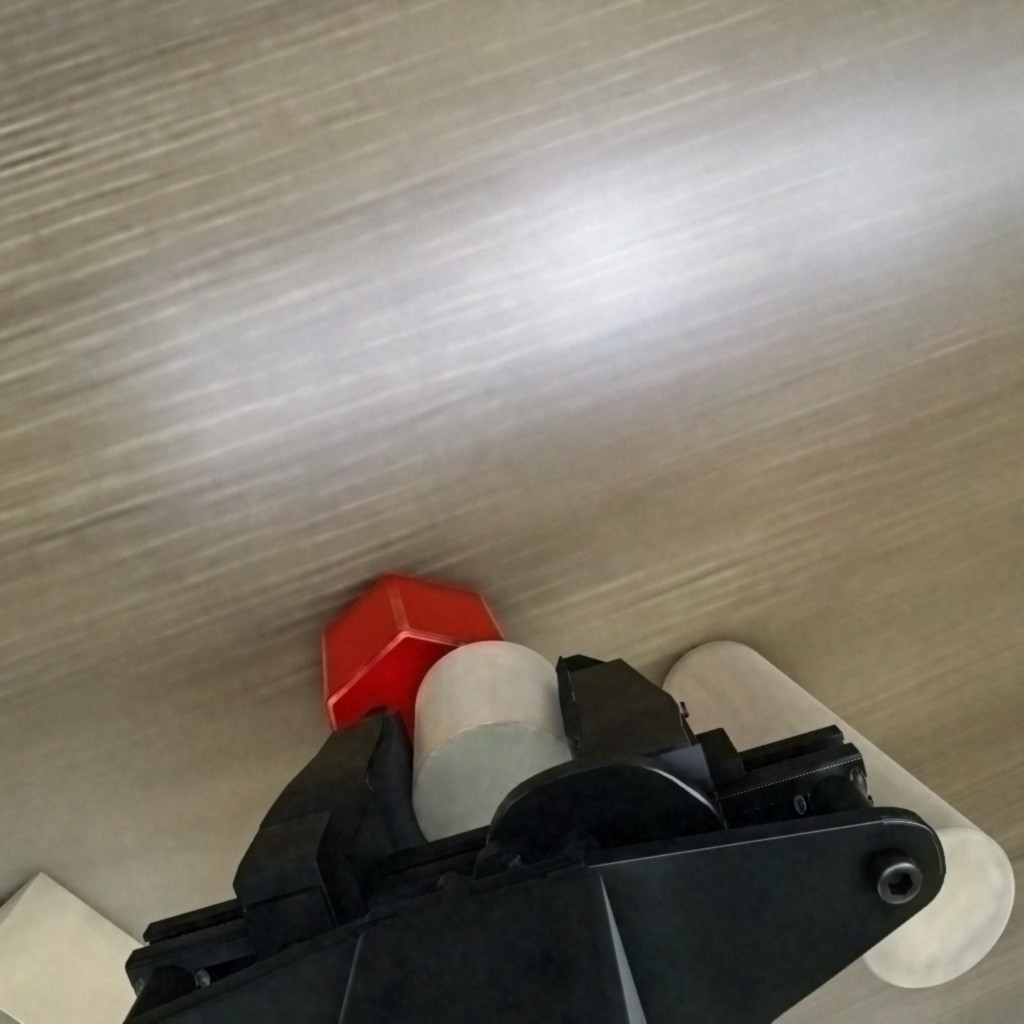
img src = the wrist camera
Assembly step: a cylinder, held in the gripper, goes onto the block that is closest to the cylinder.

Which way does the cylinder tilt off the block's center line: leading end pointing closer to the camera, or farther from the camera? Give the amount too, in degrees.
4.5° closer
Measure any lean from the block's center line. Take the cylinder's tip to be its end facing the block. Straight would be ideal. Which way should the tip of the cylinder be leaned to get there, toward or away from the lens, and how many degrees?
Away from the lens, 4.5°
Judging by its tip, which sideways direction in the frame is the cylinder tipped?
Right
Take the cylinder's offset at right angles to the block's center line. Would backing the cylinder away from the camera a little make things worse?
No
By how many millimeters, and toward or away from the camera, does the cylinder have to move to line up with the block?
2.3 mm away from the camera.
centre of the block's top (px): [431, 727]
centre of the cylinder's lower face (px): [492, 707]
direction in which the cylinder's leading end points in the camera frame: [-0.07, -0.33, 0.94]
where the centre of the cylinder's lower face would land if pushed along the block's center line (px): [487, 696]
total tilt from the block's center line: 9.7°
